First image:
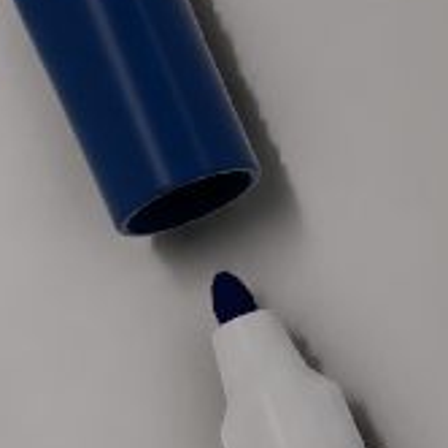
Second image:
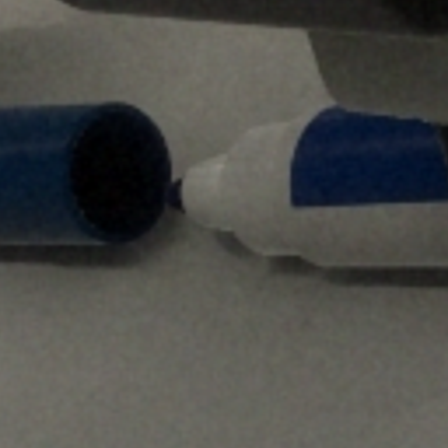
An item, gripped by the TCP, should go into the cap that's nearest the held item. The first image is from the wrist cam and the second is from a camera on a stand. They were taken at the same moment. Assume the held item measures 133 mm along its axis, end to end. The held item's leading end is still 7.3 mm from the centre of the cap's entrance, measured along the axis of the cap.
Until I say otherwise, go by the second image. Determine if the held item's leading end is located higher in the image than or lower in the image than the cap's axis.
lower
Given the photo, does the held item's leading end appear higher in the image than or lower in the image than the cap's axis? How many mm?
lower, 2.5 mm
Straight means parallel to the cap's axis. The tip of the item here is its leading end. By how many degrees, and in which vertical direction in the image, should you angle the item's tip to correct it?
2° up
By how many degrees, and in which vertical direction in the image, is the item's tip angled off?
2° down
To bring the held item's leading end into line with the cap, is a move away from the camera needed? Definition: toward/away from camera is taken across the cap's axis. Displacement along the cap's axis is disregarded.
no
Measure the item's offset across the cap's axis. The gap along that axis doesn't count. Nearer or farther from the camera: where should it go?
nearer
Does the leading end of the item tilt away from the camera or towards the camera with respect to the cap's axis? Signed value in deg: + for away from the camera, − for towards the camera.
+1
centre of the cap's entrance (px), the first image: (189, 203)
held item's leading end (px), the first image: (219, 272)
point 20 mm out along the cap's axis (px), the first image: (266, 379)
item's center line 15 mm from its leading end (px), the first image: (275, 402)
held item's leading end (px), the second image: (169, 195)
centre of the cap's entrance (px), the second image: (119, 173)
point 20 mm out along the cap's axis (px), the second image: (241, 171)
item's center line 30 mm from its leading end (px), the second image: (372, 184)
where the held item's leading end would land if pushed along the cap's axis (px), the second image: (127, 195)
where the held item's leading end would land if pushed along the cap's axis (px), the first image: (192, 209)
